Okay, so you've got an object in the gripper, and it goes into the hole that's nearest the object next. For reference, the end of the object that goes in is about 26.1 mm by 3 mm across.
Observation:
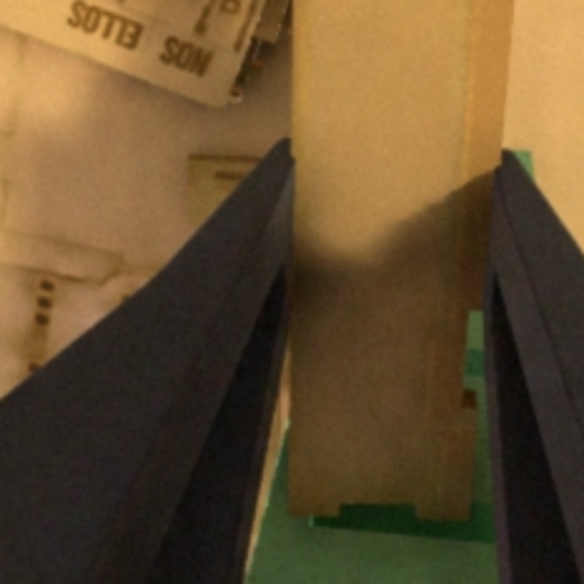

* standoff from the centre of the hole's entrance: 1 mm
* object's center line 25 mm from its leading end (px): (385, 366)
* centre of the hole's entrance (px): (409, 514)
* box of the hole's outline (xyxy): [306, 485, 509, 545]
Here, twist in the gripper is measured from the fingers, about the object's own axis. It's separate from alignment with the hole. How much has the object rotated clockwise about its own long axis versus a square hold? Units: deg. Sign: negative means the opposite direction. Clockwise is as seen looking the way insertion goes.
-0.2
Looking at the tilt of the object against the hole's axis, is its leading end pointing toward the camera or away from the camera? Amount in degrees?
1.1° away
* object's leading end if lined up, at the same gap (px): (409, 506)
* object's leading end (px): (378, 507)
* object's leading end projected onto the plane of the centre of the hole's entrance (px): (377, 515)
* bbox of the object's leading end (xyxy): [288, 494, 468, 521]
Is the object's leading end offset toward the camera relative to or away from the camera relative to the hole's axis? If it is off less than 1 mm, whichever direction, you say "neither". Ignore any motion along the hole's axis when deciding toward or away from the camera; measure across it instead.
neither
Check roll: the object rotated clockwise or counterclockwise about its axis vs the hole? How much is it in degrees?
3.3° counterclockwise
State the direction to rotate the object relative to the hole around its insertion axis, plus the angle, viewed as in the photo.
clockwise, 3.3°
